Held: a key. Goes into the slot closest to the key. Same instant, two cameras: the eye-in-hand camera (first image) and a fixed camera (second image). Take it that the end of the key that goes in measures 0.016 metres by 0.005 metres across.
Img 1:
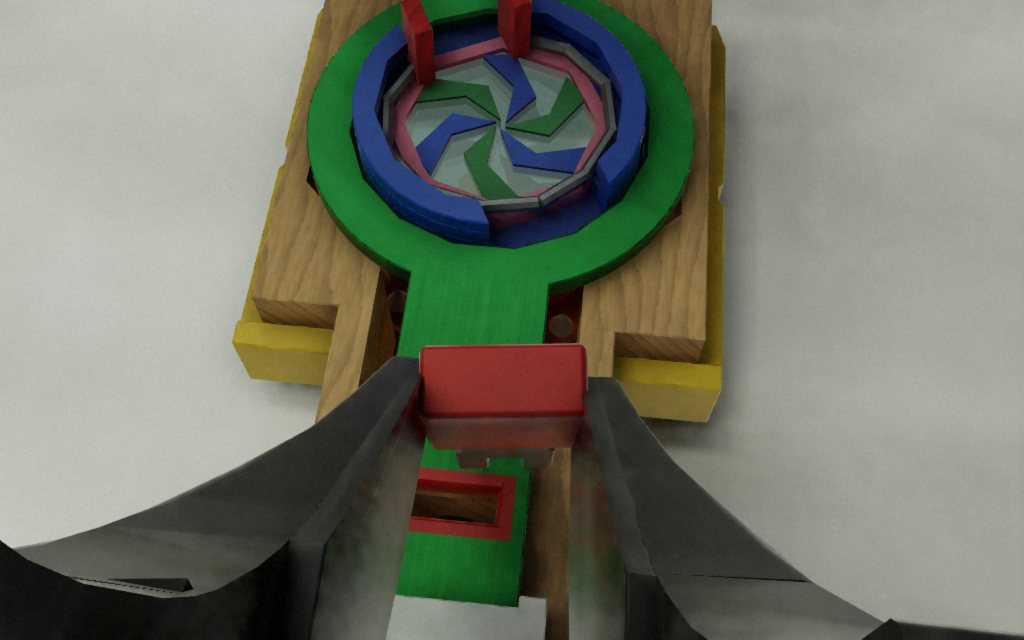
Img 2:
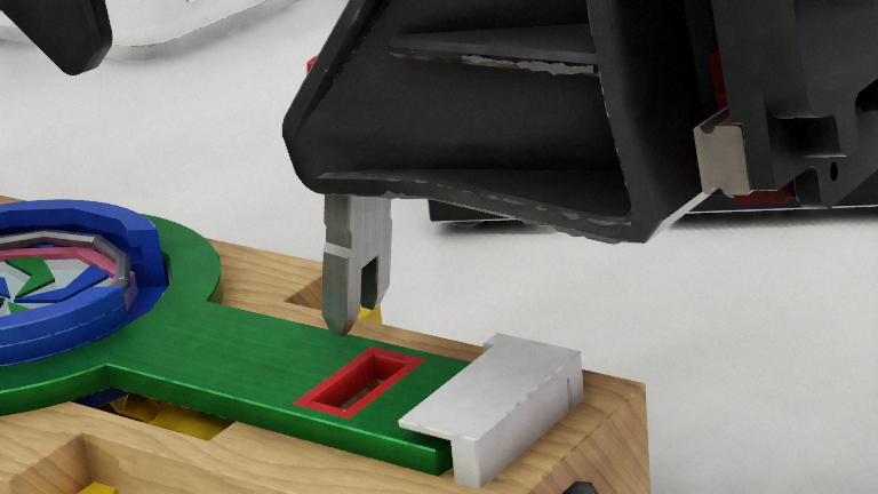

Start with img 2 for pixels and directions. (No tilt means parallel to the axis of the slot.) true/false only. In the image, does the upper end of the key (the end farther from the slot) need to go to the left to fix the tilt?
true
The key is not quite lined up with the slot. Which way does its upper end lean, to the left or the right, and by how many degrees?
To the right, 7°
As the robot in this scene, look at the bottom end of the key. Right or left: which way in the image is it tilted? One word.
left
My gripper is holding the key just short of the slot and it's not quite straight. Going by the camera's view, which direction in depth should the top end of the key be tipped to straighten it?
Away from the camera
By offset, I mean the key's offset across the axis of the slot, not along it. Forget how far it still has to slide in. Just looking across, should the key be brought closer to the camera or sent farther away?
closer
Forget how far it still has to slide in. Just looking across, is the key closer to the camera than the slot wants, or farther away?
farther away
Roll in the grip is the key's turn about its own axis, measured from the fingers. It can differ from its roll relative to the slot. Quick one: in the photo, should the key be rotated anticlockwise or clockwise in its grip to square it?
It should be rotated clockwise in its grip.
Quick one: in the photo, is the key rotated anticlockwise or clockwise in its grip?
It's rotated anticlockwise in its grip.
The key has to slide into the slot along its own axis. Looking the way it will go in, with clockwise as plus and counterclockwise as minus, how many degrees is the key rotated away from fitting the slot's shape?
-7°
